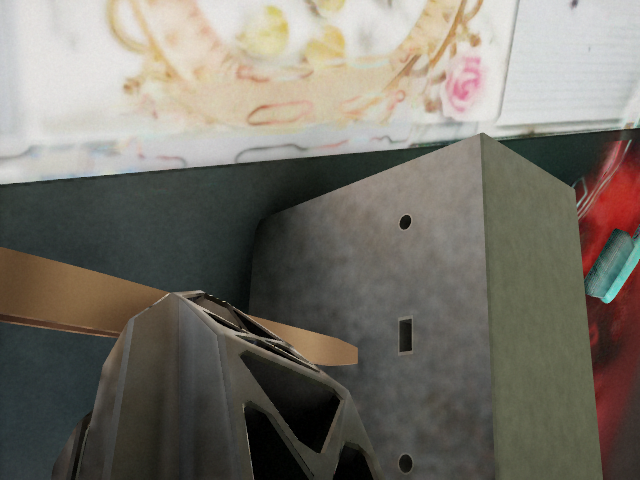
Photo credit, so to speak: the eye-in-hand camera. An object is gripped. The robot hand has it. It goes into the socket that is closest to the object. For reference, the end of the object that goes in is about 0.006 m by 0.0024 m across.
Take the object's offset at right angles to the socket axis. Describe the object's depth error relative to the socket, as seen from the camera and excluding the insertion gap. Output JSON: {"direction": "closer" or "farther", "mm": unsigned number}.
{"direction": "closer", "mm": 1.2}
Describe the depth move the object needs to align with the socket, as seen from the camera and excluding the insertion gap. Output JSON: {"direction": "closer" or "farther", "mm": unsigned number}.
{"direction": "farther", "mm": 1.2}
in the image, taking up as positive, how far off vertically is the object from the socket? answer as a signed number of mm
-6.8 mm
